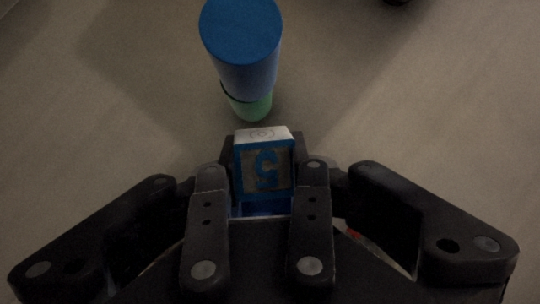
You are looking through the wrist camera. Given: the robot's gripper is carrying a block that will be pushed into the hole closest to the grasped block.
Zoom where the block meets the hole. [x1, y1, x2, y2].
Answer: [170, 90, 350, 270]
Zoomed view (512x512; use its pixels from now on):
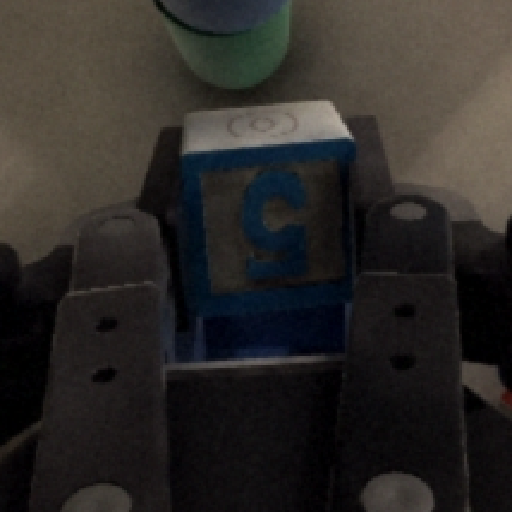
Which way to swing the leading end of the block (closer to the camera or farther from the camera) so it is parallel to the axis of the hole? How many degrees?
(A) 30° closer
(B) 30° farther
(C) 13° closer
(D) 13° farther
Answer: D
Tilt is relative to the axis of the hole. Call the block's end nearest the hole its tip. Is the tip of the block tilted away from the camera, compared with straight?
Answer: No
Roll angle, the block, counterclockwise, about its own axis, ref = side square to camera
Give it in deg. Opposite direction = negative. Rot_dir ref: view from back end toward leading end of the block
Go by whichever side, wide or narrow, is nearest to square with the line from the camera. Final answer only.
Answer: 2
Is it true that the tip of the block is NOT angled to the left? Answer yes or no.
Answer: yes
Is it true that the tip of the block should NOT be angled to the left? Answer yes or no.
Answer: no
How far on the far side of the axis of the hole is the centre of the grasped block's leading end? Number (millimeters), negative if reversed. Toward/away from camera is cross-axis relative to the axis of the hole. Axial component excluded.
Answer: -2.6
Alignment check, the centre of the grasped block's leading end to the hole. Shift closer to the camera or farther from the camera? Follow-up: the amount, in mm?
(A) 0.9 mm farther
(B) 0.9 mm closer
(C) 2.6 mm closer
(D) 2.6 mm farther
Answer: D
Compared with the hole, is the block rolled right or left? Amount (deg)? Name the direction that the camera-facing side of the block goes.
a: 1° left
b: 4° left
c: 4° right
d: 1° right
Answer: c
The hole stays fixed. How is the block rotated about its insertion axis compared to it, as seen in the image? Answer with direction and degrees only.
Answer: counterclockwise 4 degrees
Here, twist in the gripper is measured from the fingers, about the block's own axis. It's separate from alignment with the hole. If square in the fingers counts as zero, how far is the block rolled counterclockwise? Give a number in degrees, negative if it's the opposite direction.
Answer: 5
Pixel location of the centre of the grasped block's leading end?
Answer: (274, 277)
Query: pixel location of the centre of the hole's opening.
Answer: (273, 330)
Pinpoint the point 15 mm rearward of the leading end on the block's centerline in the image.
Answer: (267, 201)
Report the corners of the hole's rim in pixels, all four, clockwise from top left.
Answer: (200, 284), (345, 280), (359, 383), (190, 388)
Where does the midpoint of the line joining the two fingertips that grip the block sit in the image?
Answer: (272, 168)
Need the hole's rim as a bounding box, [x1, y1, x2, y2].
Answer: [190, 280, 359, 388]
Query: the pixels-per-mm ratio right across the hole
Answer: 5.0
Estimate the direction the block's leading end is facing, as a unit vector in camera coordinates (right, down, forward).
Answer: [0.07, 0.95, 0.30]
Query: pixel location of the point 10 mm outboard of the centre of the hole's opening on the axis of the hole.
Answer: (272, 289)
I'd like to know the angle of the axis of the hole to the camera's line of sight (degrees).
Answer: 51
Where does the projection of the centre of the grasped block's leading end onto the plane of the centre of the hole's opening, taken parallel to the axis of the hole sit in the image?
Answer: (275, 338)
